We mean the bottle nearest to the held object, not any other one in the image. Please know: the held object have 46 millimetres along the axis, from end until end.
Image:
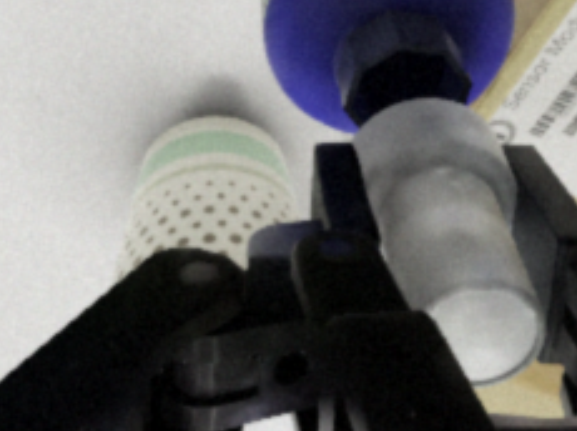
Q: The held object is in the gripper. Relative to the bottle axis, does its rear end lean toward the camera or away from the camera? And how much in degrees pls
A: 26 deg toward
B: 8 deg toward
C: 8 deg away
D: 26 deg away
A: B

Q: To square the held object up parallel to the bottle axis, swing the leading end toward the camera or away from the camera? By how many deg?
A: toward, 8 deg

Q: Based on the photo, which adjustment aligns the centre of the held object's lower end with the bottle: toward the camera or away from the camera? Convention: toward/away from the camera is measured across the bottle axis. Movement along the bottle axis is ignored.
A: toward

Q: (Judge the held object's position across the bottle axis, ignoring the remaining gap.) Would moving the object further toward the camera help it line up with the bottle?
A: Yes
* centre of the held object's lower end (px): [421, 168]
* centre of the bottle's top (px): [408, 97]
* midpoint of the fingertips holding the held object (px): [418, 189]
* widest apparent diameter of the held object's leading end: 162 px
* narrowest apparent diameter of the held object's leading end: 136 px
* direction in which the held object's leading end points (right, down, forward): [-0.02, -0.46, 0.89]
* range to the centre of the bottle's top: 17.2 cm
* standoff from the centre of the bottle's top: 8.7 mm
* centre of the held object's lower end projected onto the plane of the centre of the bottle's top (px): [413, 139]
